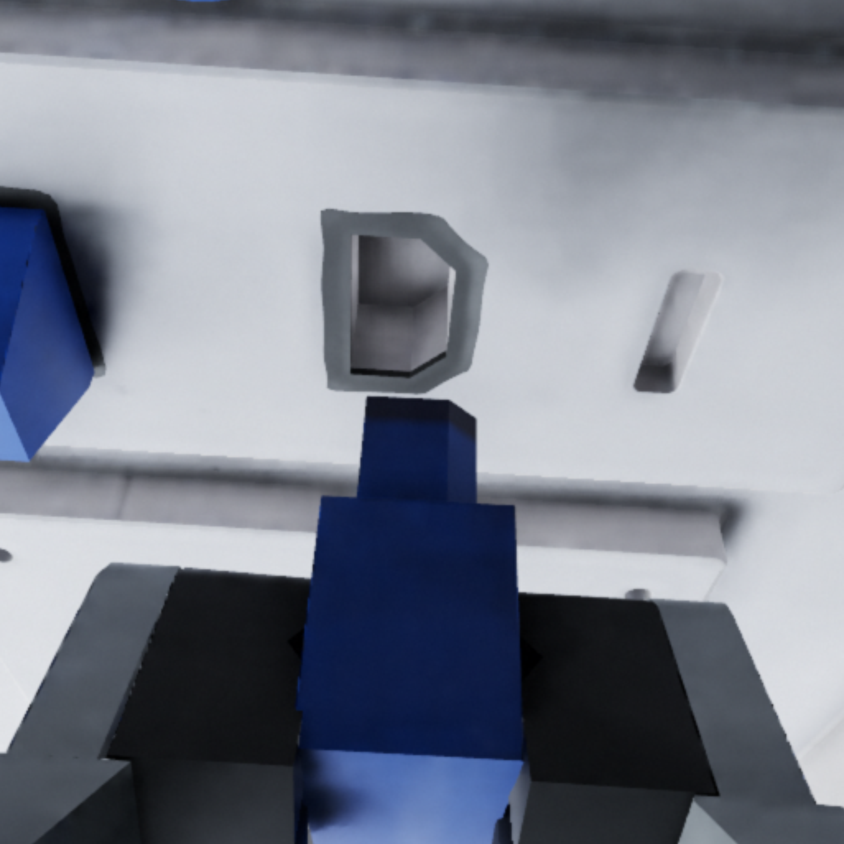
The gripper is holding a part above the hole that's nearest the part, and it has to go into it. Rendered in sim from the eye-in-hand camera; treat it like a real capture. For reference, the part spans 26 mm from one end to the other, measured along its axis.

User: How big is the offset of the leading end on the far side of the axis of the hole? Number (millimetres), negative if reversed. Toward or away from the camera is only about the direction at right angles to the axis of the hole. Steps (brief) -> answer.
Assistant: Leading end at [418, 464], hole at [400, 313]
Gap along the axis ≈ 21.6 mm
Pushed straight in, it lands at [426, 283]
Its miss has a component of 31.5 px closer to the camera
Scale that way ≈ 7.77 px/mm
Offset = 31.5 / 7.77 = 4.1 mm
So: -4.1
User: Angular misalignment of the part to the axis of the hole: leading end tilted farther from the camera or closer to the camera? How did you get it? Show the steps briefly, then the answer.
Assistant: Leading end at [418, 464]
20 mm back along its center line: [407, 713]
If it were straight, that would be at [409, 708]
The difference has a component of 5.3 px farther from the camera
At about 6.2 px/mm, that's 5.3 / 6.2 = 0.9 mm
Its rear end leans asin(0.9 / 20) = 3° that way, so its leading end points closer to the camera
So: Closer
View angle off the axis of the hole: 43°
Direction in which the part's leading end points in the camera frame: [0.05, -0.78, 0.62]
